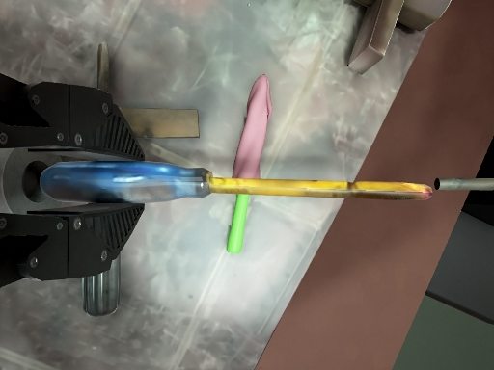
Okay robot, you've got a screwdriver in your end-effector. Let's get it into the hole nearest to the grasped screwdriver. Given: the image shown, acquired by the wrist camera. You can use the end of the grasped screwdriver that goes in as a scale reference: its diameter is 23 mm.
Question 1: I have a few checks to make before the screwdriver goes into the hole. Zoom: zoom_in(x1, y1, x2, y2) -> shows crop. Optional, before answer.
zoom_in(0, 60, 250, 310)
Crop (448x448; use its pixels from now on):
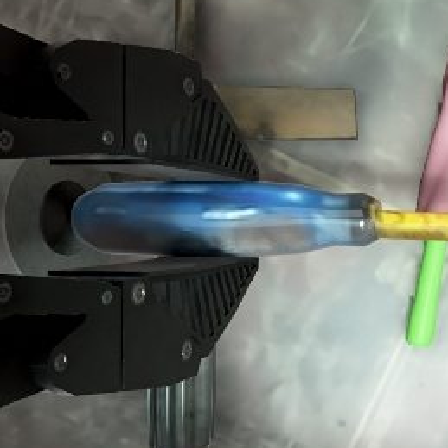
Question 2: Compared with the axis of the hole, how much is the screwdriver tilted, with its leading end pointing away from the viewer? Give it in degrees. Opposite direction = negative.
-2.4
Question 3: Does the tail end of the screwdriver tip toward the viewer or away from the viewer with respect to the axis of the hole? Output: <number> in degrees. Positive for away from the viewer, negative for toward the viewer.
2.4
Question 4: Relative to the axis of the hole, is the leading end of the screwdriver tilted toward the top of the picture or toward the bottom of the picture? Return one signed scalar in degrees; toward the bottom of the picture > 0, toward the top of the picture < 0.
-0.2
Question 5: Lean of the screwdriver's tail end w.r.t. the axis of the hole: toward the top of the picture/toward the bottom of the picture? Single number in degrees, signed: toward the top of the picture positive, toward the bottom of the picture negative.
-0.2
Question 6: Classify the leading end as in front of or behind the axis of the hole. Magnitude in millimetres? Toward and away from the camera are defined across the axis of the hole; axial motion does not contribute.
in front, 4 mm
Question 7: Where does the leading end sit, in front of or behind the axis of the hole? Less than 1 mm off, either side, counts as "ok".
in front
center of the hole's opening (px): x=68, y=218
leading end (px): x=83, y=218
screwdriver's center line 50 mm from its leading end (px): x=232, y=220
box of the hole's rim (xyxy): [38, 180, 95, 256]
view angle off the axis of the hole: 51.3°
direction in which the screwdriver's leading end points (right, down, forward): [-1.00, -0.02, 0.08]
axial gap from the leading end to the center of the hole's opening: 9 mm
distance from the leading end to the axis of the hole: 4 mm
